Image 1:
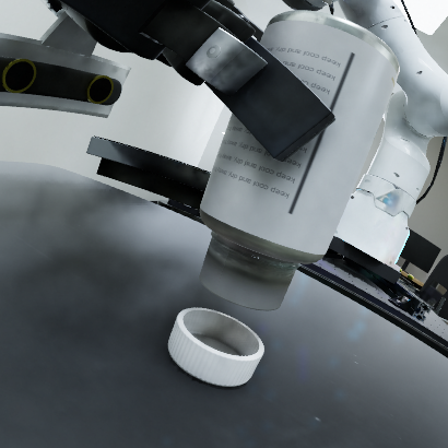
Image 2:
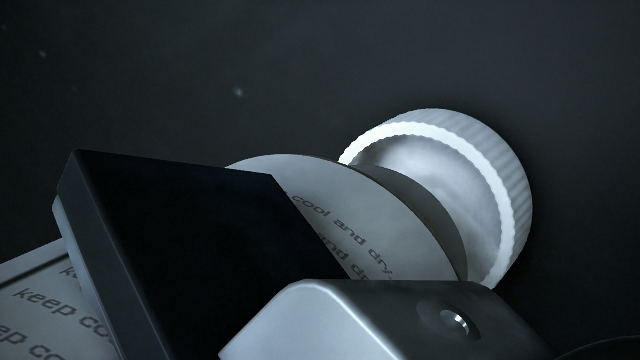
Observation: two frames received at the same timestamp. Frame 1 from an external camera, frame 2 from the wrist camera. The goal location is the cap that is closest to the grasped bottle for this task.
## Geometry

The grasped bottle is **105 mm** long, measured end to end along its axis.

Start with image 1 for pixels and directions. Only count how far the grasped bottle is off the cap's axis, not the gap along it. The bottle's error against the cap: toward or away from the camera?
Away

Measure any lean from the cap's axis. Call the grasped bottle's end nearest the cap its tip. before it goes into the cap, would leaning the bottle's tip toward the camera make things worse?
no

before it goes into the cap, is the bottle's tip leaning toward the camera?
no

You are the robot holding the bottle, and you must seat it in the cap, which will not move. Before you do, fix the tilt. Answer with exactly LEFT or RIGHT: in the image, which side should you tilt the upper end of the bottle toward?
RIGHT
